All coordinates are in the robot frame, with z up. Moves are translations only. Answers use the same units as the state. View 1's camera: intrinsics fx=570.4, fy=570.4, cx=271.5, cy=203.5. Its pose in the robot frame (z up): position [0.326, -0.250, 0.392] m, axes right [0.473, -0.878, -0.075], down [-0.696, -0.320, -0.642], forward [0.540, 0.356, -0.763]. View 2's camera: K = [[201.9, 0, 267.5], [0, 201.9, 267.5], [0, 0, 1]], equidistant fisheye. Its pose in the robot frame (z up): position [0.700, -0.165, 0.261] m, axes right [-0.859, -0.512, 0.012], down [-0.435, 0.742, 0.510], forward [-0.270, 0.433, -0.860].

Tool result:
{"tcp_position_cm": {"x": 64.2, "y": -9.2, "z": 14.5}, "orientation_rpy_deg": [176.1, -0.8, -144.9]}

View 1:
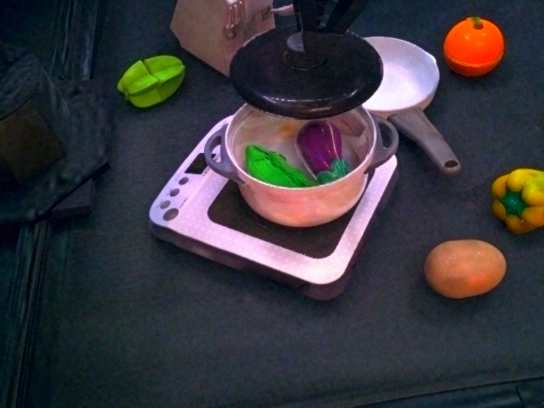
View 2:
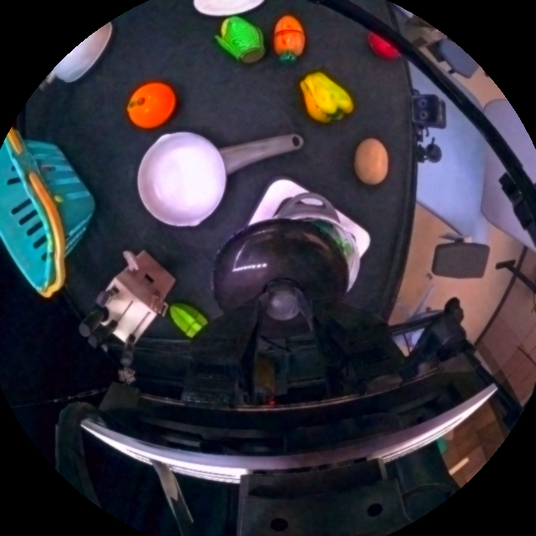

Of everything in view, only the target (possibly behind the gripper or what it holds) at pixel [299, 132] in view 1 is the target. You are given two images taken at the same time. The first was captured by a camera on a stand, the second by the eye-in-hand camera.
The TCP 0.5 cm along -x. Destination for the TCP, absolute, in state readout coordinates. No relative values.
{"x": 63.7, "y": -9.2, "z": 14.5}
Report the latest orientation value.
[176.1, -0.8, -144.9]
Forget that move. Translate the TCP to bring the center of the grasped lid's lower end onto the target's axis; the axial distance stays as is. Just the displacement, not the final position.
{"x": -2.9, "y": -0.8, "z": 0.0}
